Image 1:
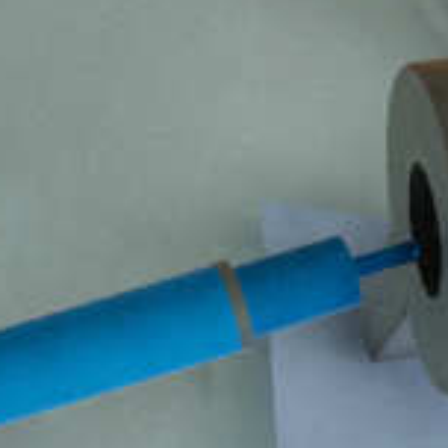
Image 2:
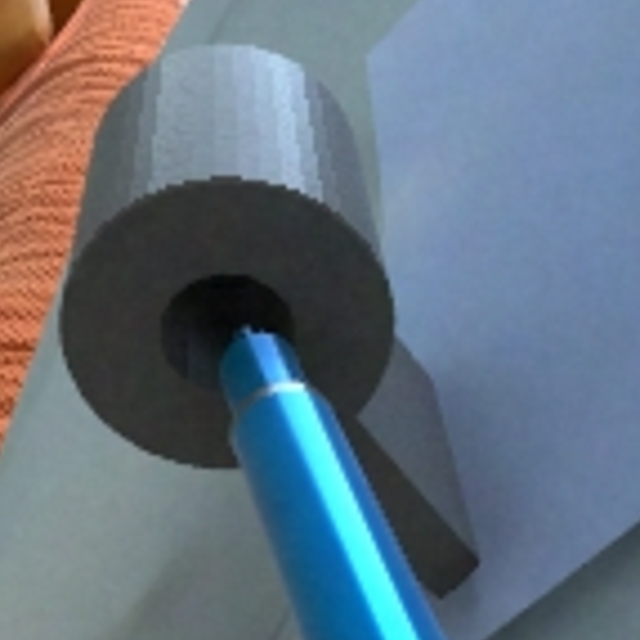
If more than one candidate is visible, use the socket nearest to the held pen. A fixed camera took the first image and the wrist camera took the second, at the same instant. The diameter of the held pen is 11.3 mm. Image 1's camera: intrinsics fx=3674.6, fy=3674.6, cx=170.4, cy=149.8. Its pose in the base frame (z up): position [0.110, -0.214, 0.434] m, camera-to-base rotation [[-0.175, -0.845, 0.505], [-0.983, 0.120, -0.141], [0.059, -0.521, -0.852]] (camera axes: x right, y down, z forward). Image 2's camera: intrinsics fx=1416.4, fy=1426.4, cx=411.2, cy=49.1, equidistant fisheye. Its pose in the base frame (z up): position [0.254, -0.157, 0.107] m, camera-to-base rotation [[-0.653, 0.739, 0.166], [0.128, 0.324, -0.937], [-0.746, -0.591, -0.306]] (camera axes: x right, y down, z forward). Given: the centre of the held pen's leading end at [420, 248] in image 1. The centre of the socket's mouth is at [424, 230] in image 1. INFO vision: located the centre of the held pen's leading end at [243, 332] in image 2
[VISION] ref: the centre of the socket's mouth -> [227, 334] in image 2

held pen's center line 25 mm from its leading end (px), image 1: [225, 308]

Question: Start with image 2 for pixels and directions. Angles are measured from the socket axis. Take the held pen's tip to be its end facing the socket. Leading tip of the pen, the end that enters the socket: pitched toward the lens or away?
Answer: Away

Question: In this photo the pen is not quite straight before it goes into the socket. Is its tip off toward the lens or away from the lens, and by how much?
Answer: Away from the lens, 4°
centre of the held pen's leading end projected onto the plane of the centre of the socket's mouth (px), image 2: [243, 329]
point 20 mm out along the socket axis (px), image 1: [263, 250]
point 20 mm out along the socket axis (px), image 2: [230, 428]
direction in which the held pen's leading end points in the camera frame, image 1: [0.95, -0.28, 0.15]

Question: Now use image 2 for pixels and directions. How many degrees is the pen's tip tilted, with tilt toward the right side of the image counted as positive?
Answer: -9°

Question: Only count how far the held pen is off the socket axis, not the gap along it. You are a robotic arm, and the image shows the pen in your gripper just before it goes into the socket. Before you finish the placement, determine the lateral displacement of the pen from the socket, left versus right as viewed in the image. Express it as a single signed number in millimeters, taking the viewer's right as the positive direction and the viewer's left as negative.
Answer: +1.9 mm

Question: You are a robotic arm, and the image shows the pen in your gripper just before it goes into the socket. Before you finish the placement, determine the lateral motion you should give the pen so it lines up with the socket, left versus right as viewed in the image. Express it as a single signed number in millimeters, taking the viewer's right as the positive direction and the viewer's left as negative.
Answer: -1.9 mm
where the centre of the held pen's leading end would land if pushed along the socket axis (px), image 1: [427, 247]
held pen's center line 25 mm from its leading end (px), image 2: [286, 437]
